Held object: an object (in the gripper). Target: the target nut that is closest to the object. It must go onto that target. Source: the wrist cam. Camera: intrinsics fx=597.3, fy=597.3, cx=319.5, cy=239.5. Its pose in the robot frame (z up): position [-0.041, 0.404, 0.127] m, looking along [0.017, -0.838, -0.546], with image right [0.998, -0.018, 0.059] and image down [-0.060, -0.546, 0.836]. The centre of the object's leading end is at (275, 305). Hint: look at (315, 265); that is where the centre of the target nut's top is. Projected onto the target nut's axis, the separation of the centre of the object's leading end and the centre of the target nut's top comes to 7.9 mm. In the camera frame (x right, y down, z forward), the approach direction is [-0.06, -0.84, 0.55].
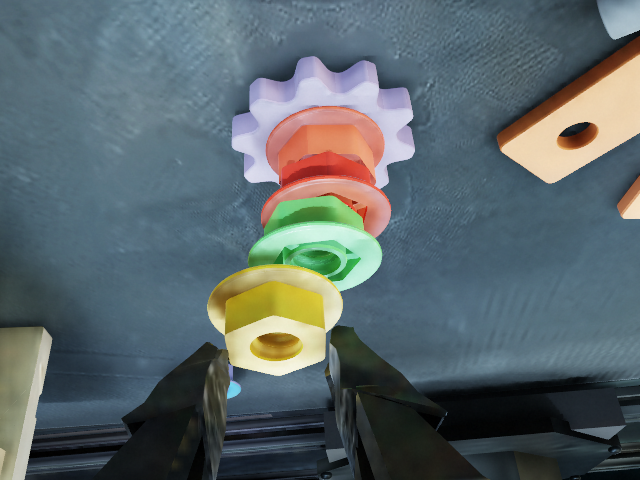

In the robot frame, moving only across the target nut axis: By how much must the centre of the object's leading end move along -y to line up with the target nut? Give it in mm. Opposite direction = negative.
-5.7

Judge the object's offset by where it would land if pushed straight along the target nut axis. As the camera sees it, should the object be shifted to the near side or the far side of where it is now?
the near side

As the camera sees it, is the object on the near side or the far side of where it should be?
the far side

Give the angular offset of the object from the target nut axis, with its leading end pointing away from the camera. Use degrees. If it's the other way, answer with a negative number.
9.1

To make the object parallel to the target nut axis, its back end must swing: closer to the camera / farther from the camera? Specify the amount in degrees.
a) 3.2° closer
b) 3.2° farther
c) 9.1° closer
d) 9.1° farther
d

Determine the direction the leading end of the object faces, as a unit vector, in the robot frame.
[-0.01, -0.16, -0.99]

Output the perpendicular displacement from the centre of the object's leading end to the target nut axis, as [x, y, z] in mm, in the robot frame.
[10.8, 5.7, 0.0]
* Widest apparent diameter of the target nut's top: 135 px
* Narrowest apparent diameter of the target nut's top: 70 px
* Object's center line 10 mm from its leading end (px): (276, 338)
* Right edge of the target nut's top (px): (382, 262)
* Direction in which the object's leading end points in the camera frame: [-0.07, -0.74, 0.67]
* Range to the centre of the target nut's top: 15.4 cm
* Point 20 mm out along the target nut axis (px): (320, 337)
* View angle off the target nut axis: 59.3°
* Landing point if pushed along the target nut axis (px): (275, 278)
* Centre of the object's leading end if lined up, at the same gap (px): (317, 292)
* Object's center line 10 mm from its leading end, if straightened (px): (276, 341)
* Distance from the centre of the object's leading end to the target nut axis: 12.3 mm
